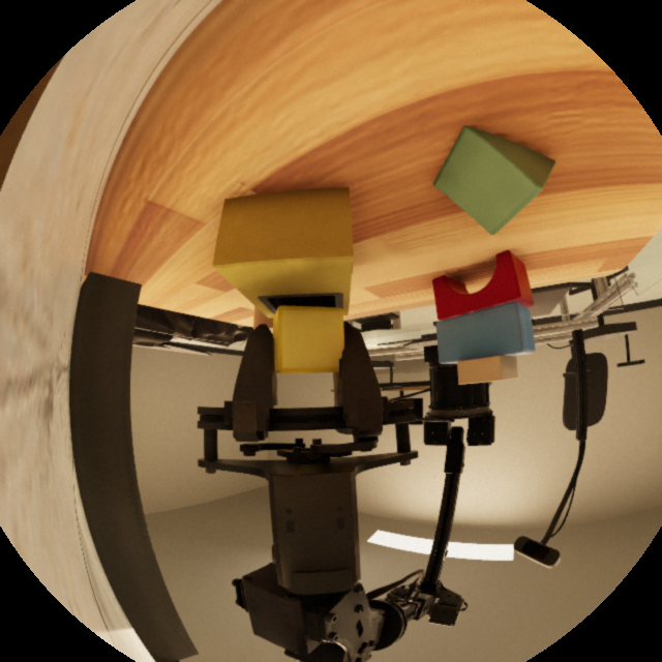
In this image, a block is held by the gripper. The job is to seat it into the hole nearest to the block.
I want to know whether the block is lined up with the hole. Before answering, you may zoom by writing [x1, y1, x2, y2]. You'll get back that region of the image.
[220, 280, 350, 410]
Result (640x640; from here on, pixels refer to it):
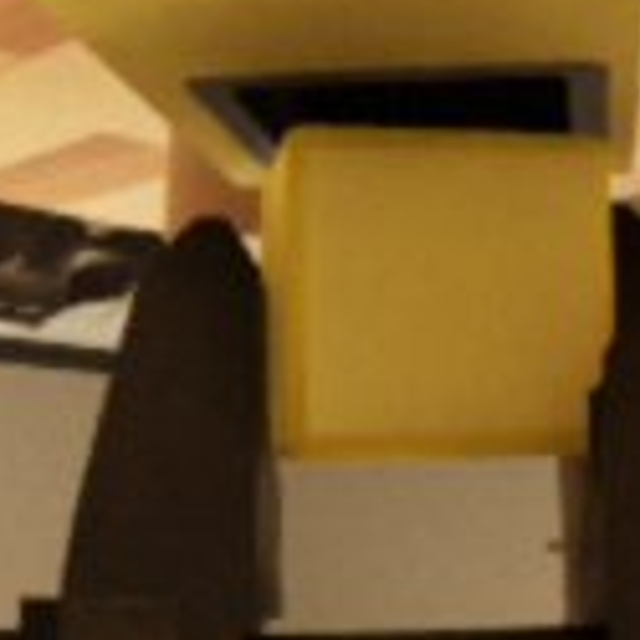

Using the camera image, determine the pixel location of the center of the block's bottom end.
[421, 157]

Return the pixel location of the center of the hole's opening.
[416, 128]

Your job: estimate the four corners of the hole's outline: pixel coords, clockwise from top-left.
[227, 89], [567, 74], [573, 161], [298, 170]

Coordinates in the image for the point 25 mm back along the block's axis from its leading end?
[426, 411]

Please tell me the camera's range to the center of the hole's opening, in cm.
13.1 cm

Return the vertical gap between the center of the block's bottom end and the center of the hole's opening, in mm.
3.1 mm

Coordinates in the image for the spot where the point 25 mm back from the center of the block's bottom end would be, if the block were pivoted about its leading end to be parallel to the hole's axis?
[422, 410]

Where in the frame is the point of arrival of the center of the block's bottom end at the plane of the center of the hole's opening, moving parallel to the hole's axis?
[421, 127]

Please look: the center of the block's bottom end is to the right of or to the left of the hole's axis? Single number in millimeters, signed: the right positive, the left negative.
0.5

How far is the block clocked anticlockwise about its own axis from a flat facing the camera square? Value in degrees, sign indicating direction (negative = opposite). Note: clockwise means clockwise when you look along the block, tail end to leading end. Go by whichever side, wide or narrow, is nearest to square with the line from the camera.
-12

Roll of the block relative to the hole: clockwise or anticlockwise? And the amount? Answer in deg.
Clockwise, 19°

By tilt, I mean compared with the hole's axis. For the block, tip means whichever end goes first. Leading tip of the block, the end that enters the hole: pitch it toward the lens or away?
Away

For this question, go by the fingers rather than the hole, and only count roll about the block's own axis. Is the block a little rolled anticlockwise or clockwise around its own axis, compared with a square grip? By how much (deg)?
Clockwise, 10°
